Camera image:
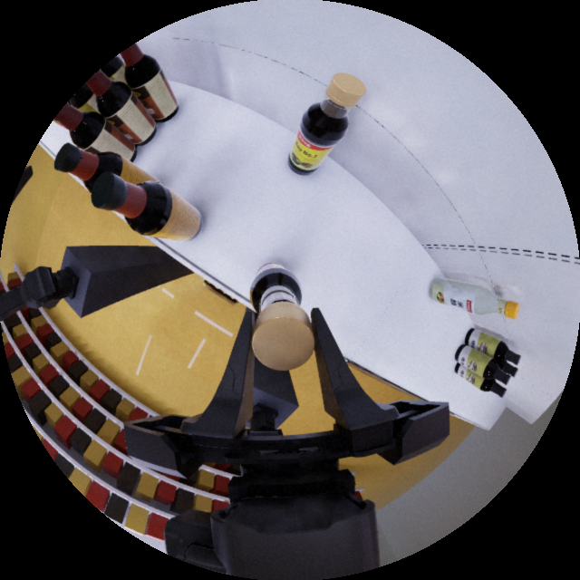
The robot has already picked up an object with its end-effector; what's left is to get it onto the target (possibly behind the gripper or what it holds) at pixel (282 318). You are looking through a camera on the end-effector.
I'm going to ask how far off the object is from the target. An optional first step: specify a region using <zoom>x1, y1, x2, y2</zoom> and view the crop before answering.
<zoom>230, 270, 330, 370</zoom>
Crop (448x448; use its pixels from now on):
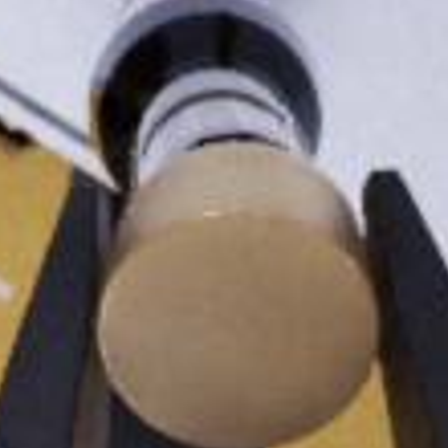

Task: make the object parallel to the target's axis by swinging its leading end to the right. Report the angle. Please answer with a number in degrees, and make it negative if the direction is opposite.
-6.4

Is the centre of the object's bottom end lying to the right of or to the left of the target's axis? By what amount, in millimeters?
1.6 mm left

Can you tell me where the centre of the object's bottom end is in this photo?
(239, 257)

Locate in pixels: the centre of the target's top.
(235, 215)

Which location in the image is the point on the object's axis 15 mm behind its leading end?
(242, 307)

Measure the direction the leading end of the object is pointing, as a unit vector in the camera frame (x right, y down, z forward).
[-0.06, -0.28, 0.96]

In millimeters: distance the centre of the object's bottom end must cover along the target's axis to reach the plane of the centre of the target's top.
19.3 mm

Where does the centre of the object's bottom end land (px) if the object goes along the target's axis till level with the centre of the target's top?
(225, 217)
